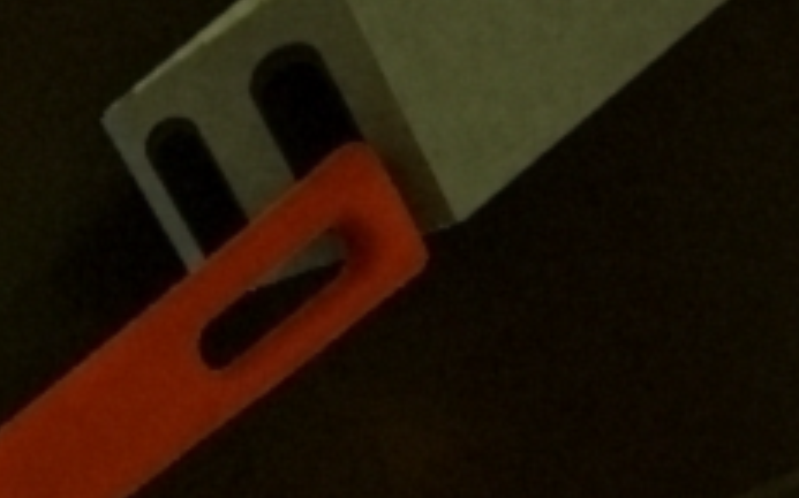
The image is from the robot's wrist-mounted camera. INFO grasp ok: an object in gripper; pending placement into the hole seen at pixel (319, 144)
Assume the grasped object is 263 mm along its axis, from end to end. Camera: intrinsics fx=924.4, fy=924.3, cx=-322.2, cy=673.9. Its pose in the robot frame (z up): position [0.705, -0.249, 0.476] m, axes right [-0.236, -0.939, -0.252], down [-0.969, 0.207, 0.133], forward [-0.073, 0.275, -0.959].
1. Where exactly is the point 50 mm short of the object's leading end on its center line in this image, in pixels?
x=104, y=435
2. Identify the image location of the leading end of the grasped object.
x=392, y=200
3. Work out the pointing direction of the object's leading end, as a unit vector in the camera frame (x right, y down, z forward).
[0.76, -0.64, -0.11]
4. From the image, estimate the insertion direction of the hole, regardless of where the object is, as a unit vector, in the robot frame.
[0.44, -0.85, -0.30]
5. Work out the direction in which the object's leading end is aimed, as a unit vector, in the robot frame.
[0.44, -0.88, -0.18]
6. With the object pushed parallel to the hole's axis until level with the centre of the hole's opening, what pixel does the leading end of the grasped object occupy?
x=412, y=183
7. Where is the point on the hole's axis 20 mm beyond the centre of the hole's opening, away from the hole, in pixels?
x=218, y=228
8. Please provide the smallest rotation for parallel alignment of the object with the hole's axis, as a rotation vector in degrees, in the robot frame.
[7, 3, 1]
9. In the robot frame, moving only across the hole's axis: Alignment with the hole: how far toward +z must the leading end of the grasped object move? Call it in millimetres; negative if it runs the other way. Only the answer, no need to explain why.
-5.8
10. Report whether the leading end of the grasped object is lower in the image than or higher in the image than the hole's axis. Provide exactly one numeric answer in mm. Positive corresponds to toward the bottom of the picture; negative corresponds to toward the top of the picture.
13.0
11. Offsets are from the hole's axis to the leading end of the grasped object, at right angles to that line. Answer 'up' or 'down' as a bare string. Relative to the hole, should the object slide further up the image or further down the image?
up
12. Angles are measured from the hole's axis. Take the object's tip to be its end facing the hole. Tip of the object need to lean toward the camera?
No
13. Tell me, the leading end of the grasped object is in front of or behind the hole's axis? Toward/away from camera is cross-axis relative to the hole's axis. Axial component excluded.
In front
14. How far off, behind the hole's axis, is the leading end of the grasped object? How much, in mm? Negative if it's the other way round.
-6.2
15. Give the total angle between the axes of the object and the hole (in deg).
7°
